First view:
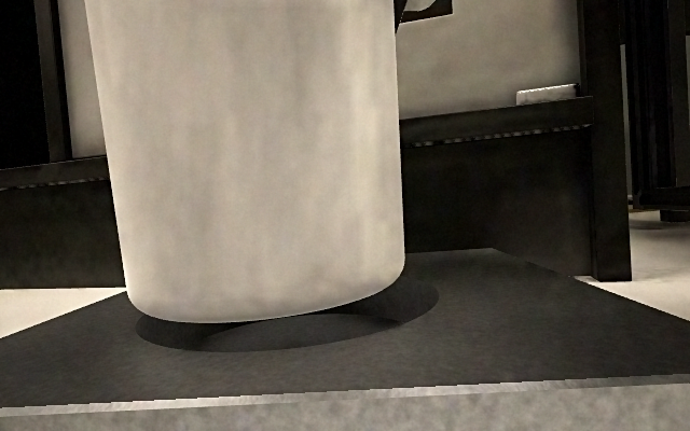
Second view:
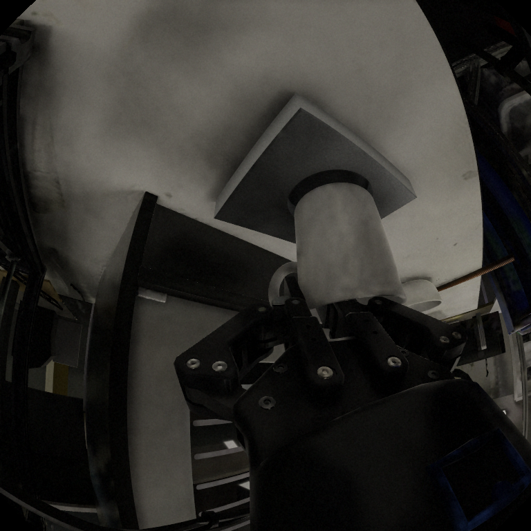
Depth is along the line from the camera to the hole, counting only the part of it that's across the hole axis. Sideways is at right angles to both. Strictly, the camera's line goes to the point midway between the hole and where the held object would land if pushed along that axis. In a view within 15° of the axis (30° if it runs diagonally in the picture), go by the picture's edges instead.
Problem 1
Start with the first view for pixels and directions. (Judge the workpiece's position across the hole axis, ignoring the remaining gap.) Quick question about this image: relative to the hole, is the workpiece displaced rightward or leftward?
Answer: It's displaced leftward.

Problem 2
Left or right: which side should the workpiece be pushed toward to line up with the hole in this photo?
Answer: right

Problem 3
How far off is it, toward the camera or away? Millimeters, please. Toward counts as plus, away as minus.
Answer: -3.1 mm
